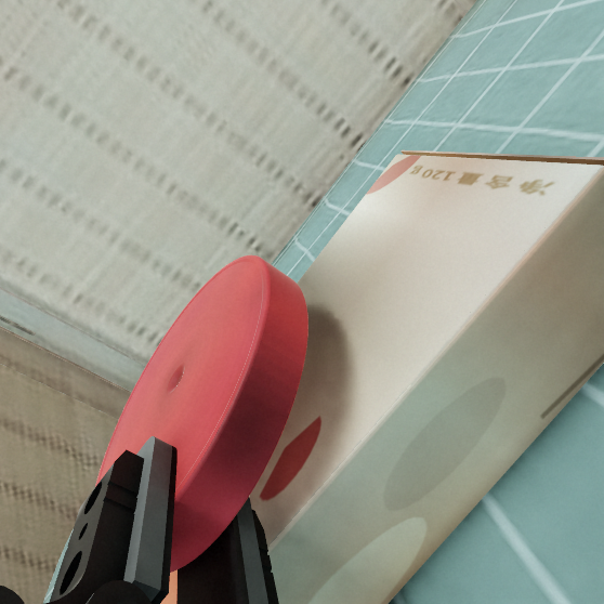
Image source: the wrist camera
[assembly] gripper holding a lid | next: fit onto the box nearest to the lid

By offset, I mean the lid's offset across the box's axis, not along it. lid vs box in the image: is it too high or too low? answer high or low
low

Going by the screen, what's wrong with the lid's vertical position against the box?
It's low
